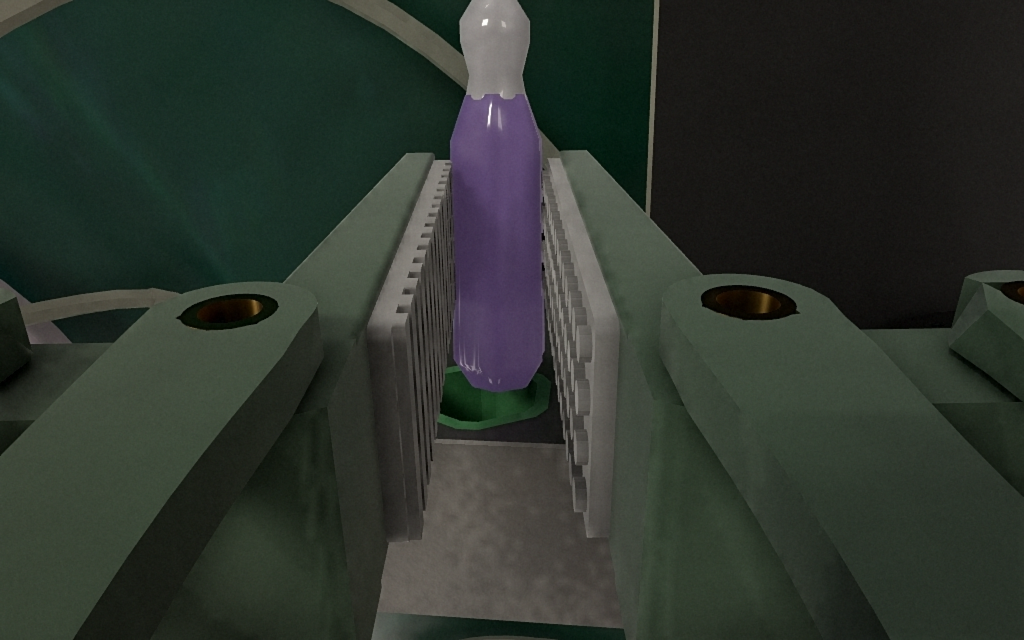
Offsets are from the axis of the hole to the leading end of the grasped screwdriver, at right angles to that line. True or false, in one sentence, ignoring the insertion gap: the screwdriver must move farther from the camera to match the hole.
True, it must move farther from the camera.

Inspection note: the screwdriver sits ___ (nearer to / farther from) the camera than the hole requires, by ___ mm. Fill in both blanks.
Nearer to, 0.9 mm

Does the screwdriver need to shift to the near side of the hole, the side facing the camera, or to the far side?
far

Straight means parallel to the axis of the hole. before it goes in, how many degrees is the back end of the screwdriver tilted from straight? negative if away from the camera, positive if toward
-7°

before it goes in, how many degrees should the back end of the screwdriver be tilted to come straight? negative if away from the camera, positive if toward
+7°

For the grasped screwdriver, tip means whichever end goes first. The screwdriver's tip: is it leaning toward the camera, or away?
toward

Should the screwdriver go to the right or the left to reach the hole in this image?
The left

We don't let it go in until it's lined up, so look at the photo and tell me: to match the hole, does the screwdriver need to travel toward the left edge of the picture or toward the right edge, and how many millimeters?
Toward the left edge, 3.7 mm
